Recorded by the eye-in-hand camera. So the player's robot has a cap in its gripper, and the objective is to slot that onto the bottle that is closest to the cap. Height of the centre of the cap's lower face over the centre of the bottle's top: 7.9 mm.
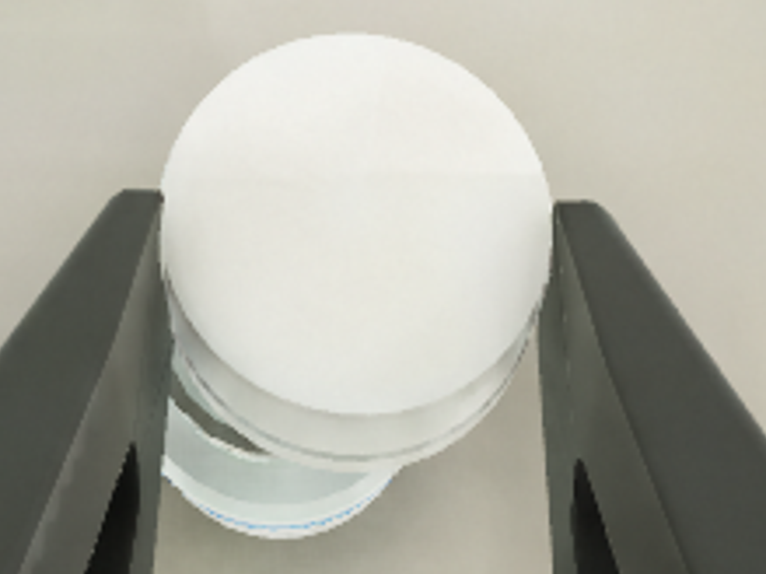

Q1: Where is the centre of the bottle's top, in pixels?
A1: (278, 308)
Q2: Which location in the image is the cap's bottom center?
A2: (348, 268)
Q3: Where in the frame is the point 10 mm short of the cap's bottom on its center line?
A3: (354, 215)
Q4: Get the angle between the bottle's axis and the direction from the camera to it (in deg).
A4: 11
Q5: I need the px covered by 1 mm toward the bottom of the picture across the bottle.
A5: 13.3
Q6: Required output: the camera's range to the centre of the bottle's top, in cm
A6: 10.6 cm
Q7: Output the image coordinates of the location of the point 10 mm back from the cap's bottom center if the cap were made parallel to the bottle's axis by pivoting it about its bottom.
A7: (353, 234)
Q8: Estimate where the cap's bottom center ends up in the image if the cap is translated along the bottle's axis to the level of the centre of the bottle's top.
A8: (345, 292)
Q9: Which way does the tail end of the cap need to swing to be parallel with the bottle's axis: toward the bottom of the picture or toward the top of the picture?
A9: down
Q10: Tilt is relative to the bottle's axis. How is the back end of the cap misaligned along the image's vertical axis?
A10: Tilted up
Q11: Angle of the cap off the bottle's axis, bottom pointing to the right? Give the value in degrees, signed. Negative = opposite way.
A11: 0
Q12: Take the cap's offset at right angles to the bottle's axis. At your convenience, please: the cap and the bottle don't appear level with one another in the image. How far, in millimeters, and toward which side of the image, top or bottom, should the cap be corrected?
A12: Toward the bottom, 1 mm
